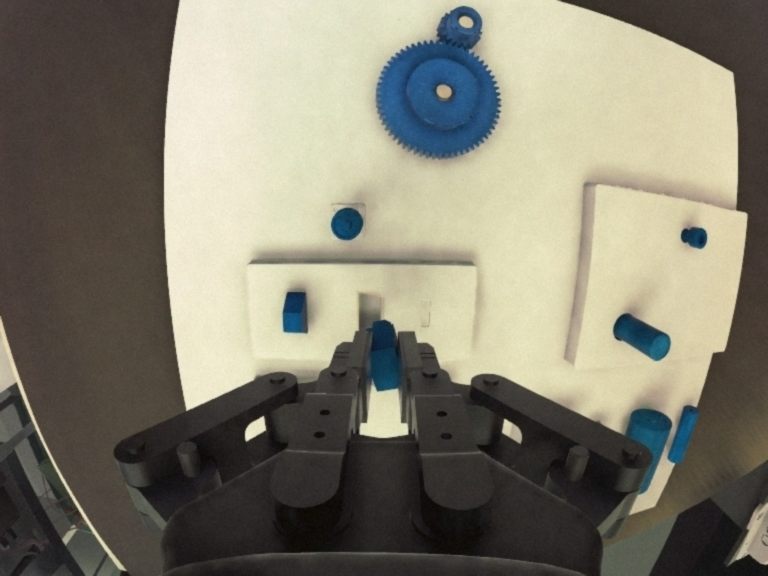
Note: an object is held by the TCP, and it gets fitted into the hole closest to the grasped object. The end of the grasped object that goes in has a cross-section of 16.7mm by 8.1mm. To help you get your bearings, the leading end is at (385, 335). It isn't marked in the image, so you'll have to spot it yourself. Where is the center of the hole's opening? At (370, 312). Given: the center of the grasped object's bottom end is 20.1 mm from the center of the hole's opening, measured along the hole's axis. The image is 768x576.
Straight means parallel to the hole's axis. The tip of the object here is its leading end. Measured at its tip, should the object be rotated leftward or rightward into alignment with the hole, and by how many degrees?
Leftward, 5°
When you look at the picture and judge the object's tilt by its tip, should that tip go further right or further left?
The tip should go further left.
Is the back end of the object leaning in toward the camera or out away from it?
away
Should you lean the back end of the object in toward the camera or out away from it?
toward
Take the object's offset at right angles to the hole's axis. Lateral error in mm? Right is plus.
5.7 mm
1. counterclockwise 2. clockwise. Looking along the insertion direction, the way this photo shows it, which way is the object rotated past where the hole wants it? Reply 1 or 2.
1
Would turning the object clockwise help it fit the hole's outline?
Yes.
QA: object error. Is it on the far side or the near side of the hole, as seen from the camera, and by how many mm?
Far side, 5.7 mm
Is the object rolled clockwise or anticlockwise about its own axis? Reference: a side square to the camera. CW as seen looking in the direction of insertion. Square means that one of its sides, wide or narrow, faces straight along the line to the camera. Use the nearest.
Anticlockwise
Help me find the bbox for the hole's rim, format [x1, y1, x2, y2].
[358, 292, 381, 331]
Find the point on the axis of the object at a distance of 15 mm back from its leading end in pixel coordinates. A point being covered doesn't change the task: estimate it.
(385, 355)
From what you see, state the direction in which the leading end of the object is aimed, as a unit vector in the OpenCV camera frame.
[0.01, -0.45, 0.89]
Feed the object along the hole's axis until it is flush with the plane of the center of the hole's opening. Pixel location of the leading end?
(382, 321)
